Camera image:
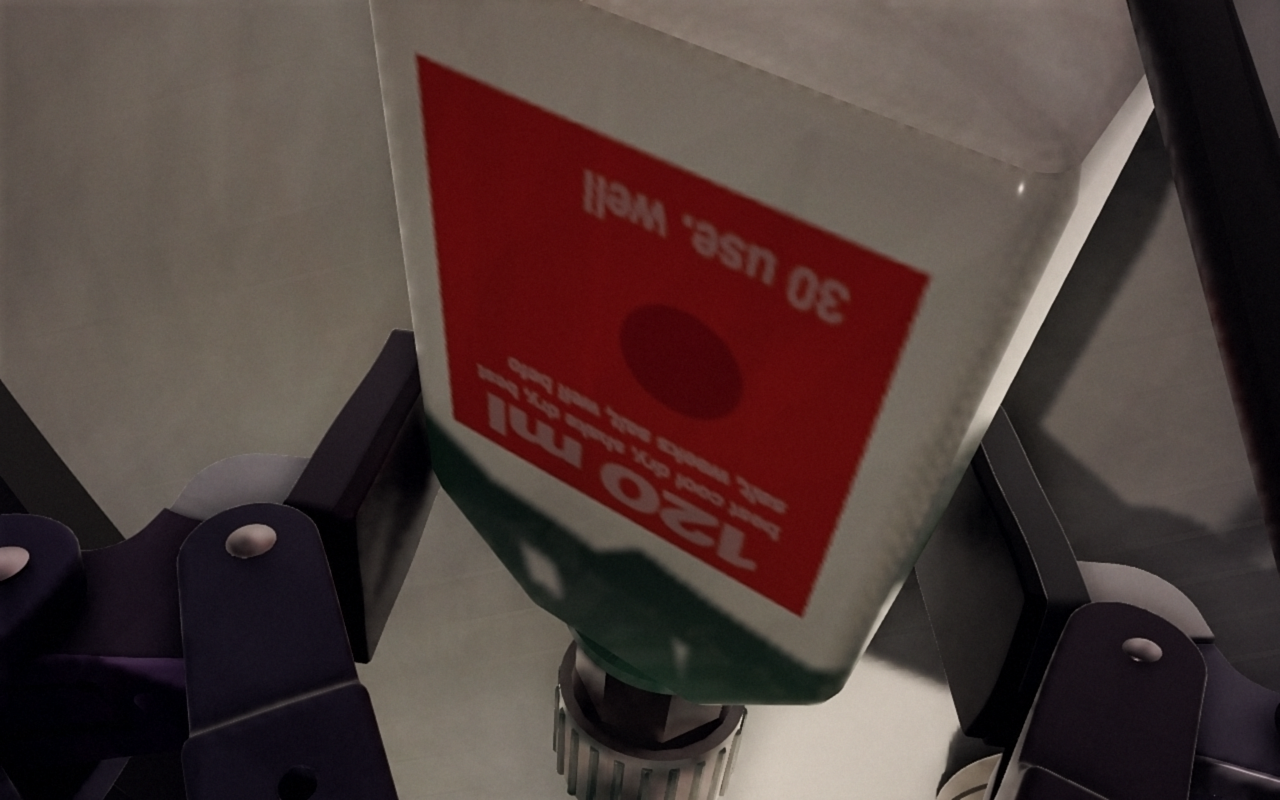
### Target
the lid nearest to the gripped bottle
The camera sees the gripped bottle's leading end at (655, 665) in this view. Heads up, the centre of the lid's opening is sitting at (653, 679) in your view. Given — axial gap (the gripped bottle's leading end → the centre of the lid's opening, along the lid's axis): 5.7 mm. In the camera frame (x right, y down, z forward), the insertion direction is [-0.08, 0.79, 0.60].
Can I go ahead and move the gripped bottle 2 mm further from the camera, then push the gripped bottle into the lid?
No. Swing the gripped bottle's tail end 10.1 deg further from the camera, pivoting on its leading end. Then make that move, and guide it straight in.

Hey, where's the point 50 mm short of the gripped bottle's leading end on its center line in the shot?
(691, 464)

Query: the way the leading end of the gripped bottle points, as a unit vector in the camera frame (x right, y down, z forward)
[-0.07, 0.68, 0.73]

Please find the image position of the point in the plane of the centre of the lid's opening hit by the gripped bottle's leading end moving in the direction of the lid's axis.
(652, 688)
